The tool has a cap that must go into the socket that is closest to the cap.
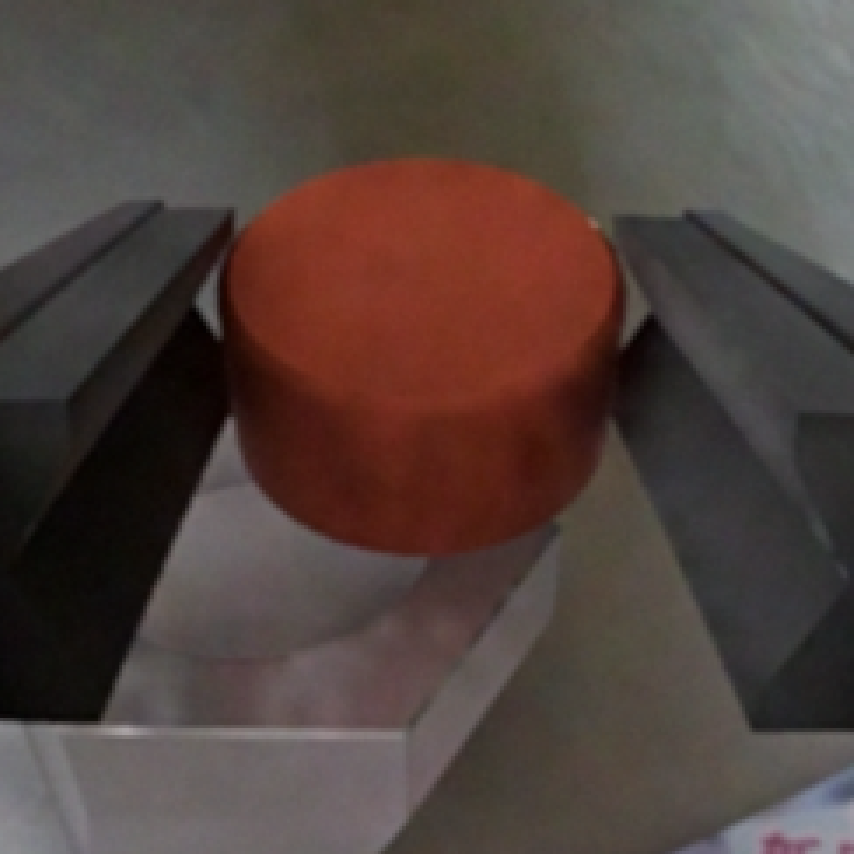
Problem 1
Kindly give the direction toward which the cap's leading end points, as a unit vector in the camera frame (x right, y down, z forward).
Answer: [0.00, 0.61, 0.79]

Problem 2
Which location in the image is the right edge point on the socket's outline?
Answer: (434, 512)

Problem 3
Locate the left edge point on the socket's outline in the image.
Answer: (81, 535)

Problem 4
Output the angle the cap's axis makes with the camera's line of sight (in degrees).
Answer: 45.4°

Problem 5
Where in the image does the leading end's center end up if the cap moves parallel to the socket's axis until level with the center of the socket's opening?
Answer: (421, 550)

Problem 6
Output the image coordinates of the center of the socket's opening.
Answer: (256, 523)

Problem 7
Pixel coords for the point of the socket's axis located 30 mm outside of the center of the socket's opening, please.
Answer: (232, 316)

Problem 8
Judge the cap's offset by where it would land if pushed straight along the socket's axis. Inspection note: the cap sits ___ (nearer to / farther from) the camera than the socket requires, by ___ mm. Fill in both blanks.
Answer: Nearer to, 6.6 mm

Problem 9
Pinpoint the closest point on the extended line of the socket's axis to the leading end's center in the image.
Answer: (240, 386)

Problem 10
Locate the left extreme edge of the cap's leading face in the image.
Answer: (235, 423)

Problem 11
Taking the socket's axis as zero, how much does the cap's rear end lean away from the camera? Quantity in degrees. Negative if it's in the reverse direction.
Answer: -7.0

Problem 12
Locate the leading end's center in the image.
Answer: (421, 411)

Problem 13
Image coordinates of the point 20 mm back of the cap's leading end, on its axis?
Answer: (421, 263)

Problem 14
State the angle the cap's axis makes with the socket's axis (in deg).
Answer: 7.0°
